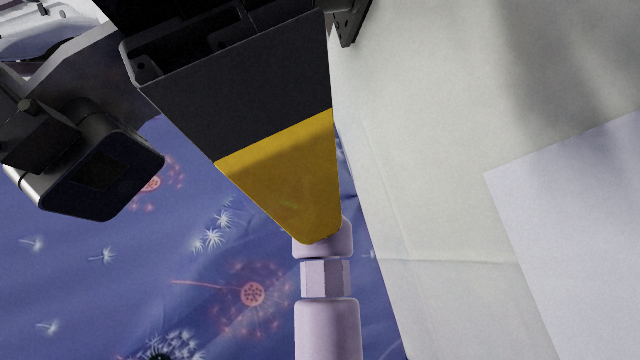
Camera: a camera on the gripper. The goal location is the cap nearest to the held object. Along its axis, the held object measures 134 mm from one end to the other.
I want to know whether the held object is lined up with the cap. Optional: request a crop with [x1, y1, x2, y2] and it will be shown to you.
[250, 220, 390, 360]
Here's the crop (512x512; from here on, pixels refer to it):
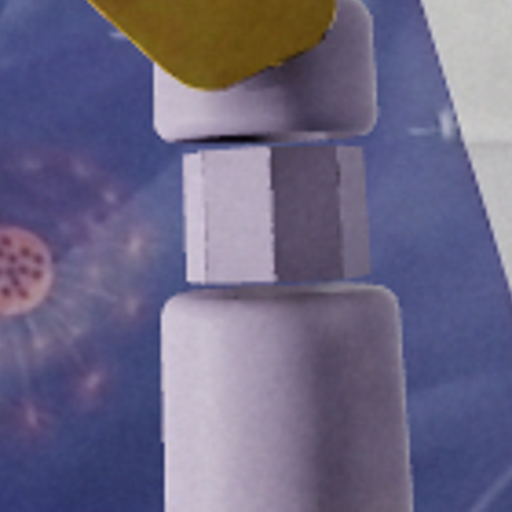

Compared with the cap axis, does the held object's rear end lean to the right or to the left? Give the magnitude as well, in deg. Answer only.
0.0°

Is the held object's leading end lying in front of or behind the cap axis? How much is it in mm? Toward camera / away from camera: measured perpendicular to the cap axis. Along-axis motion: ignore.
Unclear from this view: probably between 23.0 mm in front and 6.0 mm behind. A closer look or another angle would help.

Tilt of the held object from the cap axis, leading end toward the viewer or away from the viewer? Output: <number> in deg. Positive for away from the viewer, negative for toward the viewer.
+0.9

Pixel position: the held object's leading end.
(273, 151)

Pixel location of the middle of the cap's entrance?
(267, 137)

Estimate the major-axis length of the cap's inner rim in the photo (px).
190 px

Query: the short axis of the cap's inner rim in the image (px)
10 px

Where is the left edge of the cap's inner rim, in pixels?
(171, 141)

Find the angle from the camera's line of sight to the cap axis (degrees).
87.2°

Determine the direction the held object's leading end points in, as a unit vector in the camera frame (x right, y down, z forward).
[-0.04, -0.96, 0.29]

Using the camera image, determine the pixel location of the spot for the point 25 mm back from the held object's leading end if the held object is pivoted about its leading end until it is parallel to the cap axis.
(285, 441)

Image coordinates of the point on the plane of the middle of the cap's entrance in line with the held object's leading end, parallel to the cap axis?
(272, 136)
